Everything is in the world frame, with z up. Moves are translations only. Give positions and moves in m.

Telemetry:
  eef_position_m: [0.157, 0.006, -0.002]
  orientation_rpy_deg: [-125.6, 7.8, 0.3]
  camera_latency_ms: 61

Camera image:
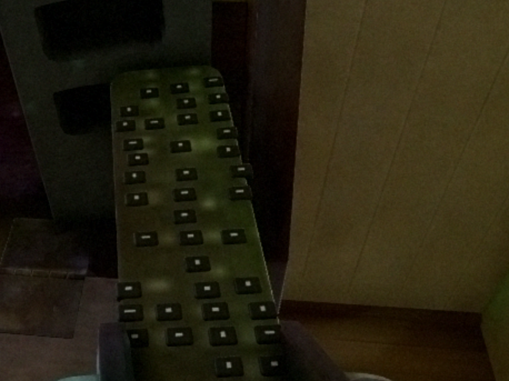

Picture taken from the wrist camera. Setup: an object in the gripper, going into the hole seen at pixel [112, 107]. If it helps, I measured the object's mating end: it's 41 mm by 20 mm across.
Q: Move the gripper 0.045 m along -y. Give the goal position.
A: [0.157, -0.039, -0.002]
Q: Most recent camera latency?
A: 61 ms
